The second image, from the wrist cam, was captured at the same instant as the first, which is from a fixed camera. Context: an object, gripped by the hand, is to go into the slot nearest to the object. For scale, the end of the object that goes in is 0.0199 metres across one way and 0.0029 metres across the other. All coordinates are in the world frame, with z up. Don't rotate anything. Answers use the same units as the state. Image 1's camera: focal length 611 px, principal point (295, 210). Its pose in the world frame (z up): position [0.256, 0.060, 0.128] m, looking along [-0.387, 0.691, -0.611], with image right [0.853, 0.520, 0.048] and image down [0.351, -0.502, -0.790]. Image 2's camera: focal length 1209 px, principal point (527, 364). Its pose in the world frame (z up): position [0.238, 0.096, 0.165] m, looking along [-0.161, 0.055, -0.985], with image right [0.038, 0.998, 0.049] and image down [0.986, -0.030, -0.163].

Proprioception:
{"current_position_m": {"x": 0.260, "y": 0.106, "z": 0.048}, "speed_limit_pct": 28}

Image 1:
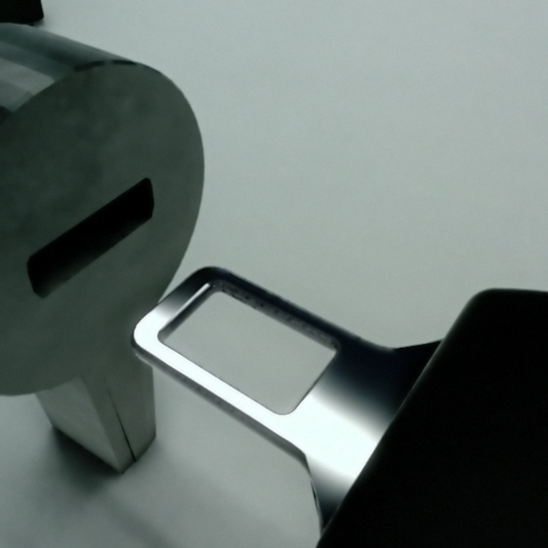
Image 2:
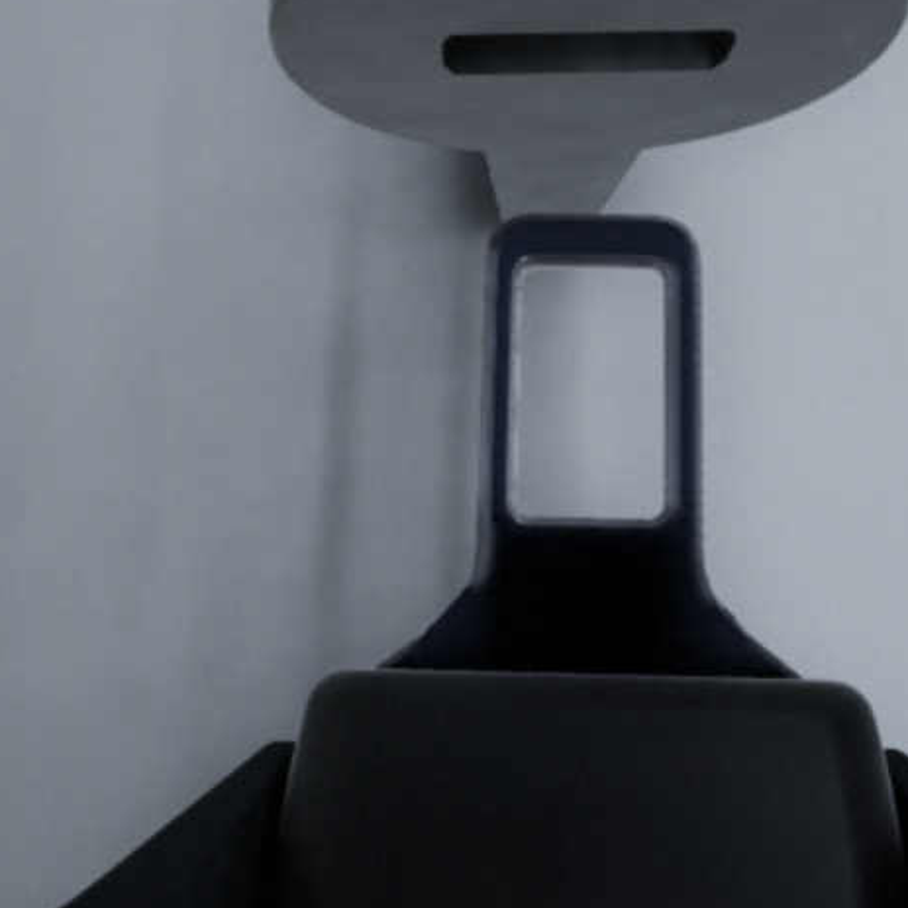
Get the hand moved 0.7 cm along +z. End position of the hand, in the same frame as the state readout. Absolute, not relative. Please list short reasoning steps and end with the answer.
Now at {"x": 0.260, "y": 0.106, "z": 0.048}
Move by {"x": 0.000, "y": 0.000, "z": 0.007}
x: 0.260 + 0.000 = 0.260
y: 0.106 + 0.000 = 0.106
z: 0.048 + 0.007 = 0.055
Answer: {"x": 0.260, "y": 0.106, "z": 0.055}

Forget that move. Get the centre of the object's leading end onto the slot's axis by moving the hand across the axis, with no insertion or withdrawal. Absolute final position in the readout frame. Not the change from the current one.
{"x": 0.260, "y": 0.105, "z": 0.056}
